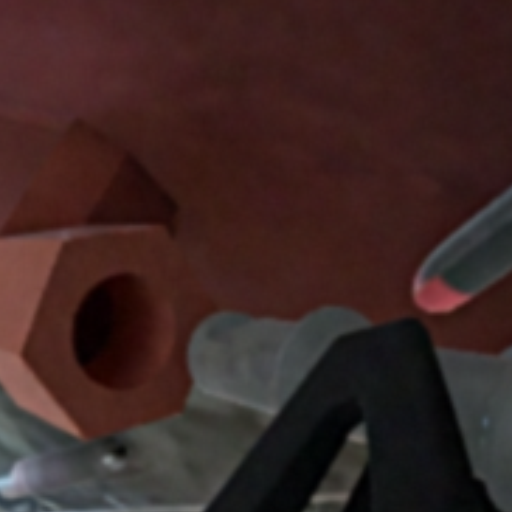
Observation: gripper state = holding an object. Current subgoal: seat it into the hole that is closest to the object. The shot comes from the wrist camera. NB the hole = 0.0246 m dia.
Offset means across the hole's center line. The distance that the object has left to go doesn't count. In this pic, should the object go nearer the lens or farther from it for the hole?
Nearer
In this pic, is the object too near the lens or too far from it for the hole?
Too far
